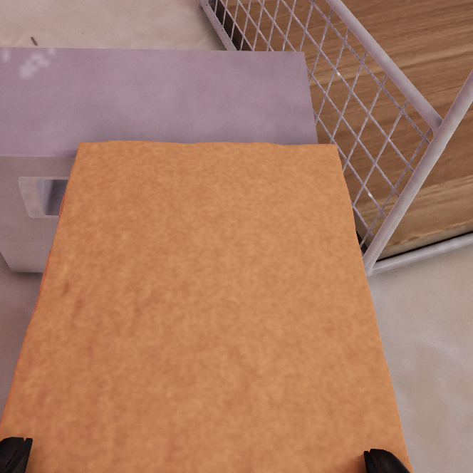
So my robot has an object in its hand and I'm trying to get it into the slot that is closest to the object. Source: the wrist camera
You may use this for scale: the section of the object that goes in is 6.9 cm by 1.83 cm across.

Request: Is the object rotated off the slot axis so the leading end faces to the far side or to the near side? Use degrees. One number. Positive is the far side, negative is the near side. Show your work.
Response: If it were straight, the object would be seen about 49° from end-on
It's seen about 43° from end-on
Its tail end leans 49 - 43 = 6° to the near side, so its leading end points to the far side
=> 6

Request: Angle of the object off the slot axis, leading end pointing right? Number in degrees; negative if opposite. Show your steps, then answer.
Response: Leading end at (203, 164)
50 mm back along its center line: (197, 332)
If it were straight, that would be at (199, 343)
The difference has a component of 4.0 px left
At about 4.77 px/mm, that's 4.0 / 4.77 = 0.8 mm
Its tail end leans asin(0.8 / 50) = 1° that way, so its leading end points right
=> 1

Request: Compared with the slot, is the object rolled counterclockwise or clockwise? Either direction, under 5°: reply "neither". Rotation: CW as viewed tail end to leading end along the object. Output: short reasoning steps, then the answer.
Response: Across its leading end, its midline runs from (78, 161) to (329, 167)
Matched to the slot, that would run from (77, 161) to (329, 167)
So it's rolled about 0°
=> neither

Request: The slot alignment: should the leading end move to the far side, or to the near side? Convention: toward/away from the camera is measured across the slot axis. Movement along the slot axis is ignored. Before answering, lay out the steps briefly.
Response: Leading end at (203, 164), slot at (146, 199)
Gap along the axis ≈ 9.4 mm
Pushed straight in, it lands at (203, 139)
Its miss has a component of 63.7 px to the near side
Scale that way ≈ 2.12 px/mm
Offset = 63.7 / 2.12 = 30.0 mm
=> Far side
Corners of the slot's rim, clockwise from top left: (30, 177), (258, 182), (252, 219), (45, 215)
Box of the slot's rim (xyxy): [30, 177, 258, 219]
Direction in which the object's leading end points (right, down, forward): [0.03, -0.73, 0.68]
